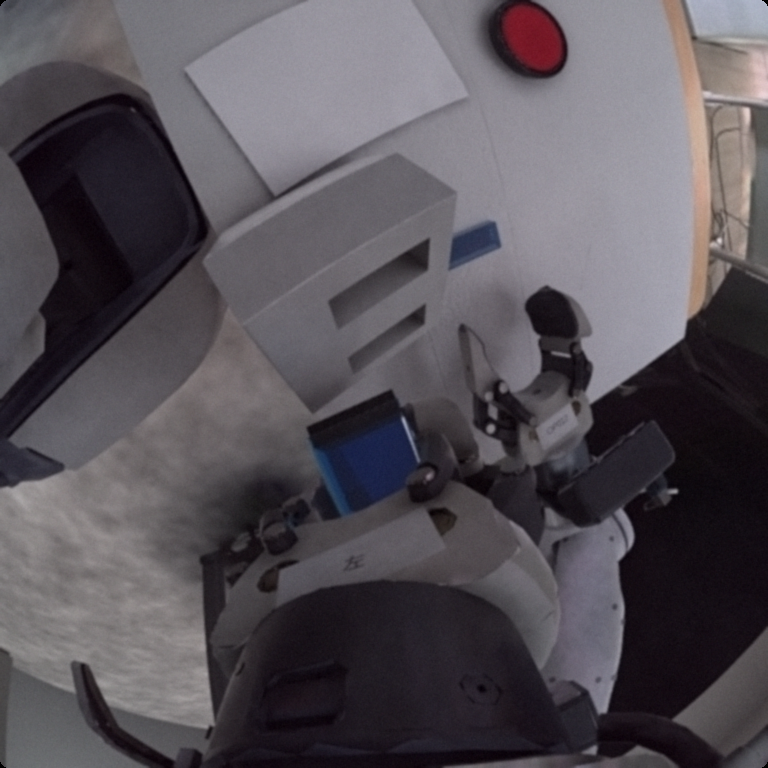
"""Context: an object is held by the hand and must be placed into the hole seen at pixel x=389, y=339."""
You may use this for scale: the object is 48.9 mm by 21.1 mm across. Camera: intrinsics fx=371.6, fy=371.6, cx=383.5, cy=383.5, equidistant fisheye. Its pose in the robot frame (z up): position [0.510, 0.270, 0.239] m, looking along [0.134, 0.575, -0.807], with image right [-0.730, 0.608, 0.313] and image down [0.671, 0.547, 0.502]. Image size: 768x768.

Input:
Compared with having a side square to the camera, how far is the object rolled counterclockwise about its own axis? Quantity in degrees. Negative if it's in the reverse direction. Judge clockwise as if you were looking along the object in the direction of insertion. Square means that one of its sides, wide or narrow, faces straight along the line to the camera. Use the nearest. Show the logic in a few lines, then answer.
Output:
Across its leading end, its midline runs from (311, 428) to (393, 392)
Square to the camera, that would run from (309, 427) to (393, 393)
So it's rolled about 7° counterclockwise
Answer: 7
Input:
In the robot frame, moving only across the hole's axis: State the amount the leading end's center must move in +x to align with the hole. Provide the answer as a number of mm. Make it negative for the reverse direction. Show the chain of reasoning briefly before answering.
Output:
Move right ≈ 38.6 mm, along [-0.99, 0.12, -0.09]
Move away from the camera ≈ 1.1 mm, along [0.15, 0.80, -0.57]
x: 38.6 × -0.99 + 1.1 × 0.15 = -38.0 mm
Answer: -38.0
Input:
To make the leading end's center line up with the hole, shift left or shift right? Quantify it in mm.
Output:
Right, 38.6 mm
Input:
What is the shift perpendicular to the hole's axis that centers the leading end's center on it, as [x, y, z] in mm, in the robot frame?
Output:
[-38.0, 5.7, -4.1]
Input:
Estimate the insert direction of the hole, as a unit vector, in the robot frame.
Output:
[0.00, -0.58, -0.81]
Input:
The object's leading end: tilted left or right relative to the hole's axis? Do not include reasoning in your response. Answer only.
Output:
Right
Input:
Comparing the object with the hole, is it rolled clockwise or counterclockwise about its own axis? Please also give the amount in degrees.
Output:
Counterclockwise, 6°
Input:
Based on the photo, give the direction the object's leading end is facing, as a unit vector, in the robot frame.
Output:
[-0.26, -0.53, -0.81]
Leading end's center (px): (351, 410)
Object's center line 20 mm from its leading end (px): (366, 446)
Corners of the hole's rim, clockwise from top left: (347, 357), (426, 302), (424, 324), (353, 375)
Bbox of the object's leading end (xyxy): [305, 387, 395, 431]
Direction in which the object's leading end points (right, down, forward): [-0.39, -0.87, 0.32]
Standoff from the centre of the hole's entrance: 17.6 mm
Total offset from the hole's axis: 38.6 mm
